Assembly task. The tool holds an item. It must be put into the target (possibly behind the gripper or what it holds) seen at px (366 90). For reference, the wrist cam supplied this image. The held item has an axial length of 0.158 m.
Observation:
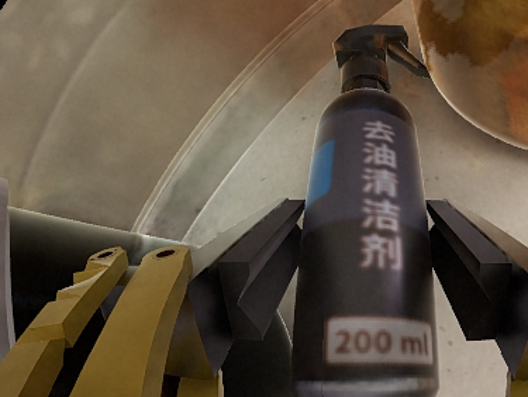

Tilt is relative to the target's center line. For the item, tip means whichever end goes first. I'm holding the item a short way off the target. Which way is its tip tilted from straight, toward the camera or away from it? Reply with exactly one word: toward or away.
away
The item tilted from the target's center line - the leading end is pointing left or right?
right
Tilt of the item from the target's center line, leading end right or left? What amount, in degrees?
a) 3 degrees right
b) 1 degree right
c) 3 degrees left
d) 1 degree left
a
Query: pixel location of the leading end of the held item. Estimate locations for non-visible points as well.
(366, 92)
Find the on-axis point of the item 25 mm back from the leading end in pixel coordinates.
(366, 119)
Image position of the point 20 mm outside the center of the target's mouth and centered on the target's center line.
(368, 116)
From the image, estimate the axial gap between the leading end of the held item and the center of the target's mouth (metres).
0.0052
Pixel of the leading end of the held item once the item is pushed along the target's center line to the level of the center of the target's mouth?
(366, 86)
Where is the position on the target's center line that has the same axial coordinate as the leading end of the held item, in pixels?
(366, 96)
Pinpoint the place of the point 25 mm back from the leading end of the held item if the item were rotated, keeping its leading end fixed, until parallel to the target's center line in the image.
(369, 127)
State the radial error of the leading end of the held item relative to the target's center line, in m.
0.0041
